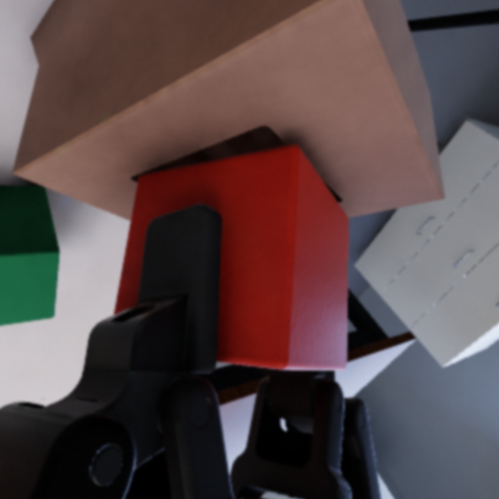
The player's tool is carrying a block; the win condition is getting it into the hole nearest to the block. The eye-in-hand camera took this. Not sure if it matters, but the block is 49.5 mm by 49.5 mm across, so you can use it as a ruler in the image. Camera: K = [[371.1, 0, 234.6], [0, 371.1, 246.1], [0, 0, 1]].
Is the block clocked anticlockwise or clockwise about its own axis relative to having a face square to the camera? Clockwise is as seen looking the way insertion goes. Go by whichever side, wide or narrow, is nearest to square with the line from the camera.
Anticlockwise
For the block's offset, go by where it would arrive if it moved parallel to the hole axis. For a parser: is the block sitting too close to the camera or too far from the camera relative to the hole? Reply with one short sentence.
It is too close to the camera.
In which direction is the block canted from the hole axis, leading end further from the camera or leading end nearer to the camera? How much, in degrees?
Nearer, 2 degrees
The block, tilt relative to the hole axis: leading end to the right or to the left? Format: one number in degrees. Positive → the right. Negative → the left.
3
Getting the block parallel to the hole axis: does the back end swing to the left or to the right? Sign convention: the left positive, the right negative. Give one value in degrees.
-3
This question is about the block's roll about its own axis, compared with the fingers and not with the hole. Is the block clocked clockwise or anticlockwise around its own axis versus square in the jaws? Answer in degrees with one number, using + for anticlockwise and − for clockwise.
-8
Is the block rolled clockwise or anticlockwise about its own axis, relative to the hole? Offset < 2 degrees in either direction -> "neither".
Clockwise
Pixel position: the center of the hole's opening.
(240,190)
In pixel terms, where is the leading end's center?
(250,196)
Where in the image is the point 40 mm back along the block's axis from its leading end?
(238,326)
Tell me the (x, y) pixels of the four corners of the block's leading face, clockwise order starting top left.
(136,173), (298,140), (349,216), (224,227)
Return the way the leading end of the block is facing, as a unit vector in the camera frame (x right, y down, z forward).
[0.10, -0.96, 0.27]
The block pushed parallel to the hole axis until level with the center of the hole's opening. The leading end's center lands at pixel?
(251,185)
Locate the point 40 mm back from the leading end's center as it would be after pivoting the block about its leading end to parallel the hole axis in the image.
(247,326)
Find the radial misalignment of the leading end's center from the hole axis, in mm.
5 mm
